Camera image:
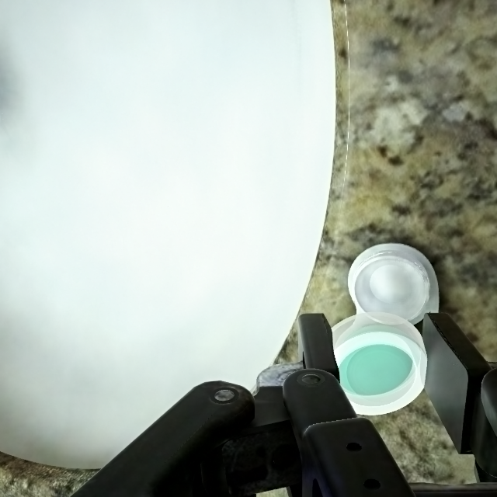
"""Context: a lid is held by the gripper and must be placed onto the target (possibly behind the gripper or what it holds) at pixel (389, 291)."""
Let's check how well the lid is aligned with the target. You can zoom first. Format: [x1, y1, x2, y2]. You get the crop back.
[250, 230, 470, 450]
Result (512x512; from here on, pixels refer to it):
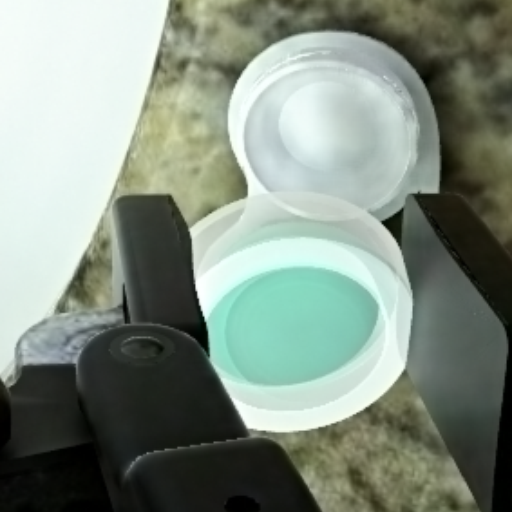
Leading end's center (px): (280, 295)
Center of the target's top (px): (325, 142)
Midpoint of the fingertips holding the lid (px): (284, 261)
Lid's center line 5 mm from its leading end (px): (287, 320)
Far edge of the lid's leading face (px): (257, 392)
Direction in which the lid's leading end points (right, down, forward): [0.01, -0.46, 0.89]
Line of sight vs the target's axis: 25°
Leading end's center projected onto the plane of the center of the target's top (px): (310, 156)
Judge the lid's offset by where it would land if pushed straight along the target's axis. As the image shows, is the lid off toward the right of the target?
No
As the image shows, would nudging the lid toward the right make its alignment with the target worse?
No
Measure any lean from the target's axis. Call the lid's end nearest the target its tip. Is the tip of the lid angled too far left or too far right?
Too far left
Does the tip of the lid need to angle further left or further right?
Further right
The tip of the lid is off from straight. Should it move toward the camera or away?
away
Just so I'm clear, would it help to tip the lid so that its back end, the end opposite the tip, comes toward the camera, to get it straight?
Yes
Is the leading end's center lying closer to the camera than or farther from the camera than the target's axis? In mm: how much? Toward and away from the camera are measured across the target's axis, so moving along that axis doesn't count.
Farther, 3 mm
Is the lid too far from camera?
Yes
